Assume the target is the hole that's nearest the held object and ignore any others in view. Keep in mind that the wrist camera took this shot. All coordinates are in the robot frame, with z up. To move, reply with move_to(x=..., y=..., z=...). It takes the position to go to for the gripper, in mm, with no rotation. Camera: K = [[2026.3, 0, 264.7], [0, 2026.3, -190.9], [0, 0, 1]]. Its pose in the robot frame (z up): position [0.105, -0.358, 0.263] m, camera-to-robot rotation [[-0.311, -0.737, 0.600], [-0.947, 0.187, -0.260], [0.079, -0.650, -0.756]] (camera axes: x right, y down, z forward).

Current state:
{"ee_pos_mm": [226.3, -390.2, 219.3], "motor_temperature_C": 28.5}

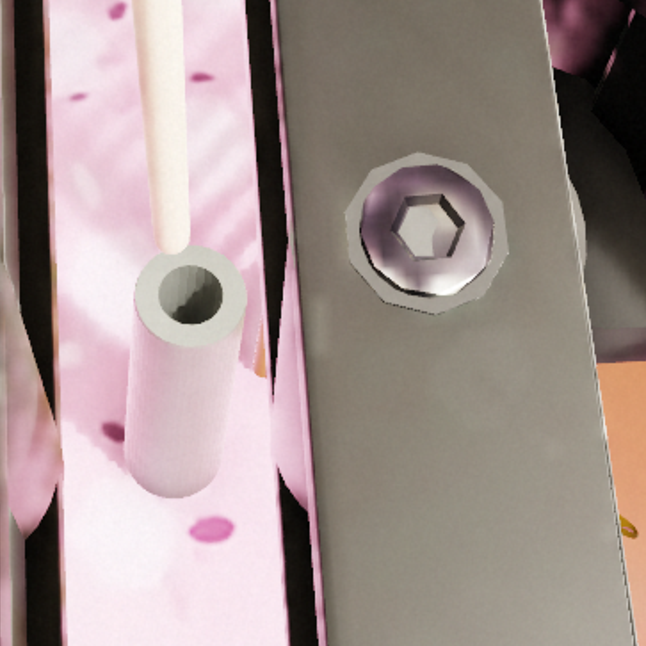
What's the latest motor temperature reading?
28.5 C
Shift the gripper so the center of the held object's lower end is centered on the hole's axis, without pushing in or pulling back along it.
move_to(x=227.8, y=-394.1, z=219.3)
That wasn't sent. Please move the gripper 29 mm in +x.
move_to(x=255.3, y=-390.2, z=219.3)
